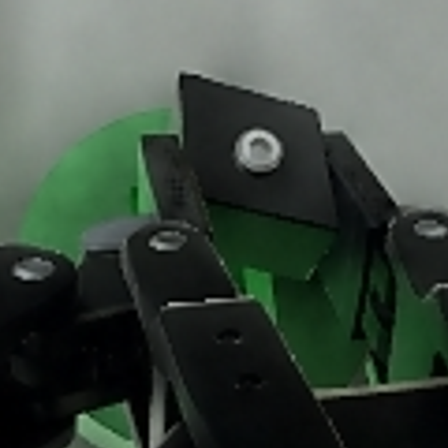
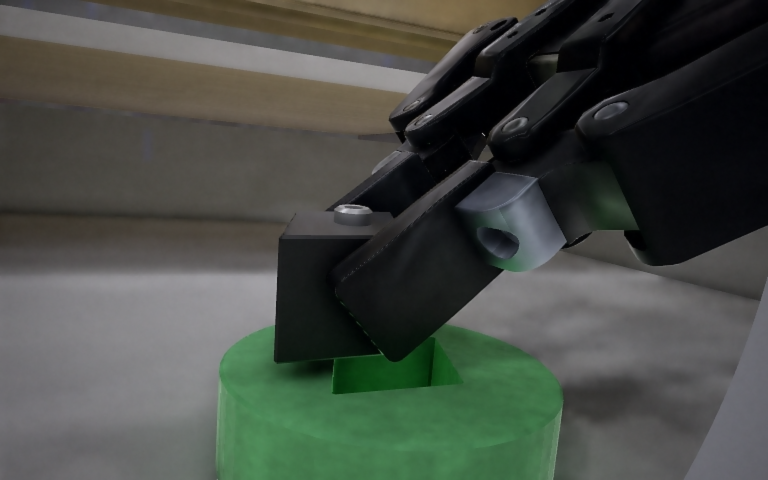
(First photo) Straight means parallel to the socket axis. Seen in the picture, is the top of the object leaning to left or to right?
left
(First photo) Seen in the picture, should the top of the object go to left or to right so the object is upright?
right
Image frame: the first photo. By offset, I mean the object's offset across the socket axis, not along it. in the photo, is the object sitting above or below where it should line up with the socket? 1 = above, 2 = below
1
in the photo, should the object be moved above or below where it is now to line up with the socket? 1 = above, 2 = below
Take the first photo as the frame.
2
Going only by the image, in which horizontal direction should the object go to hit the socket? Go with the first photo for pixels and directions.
Leftward
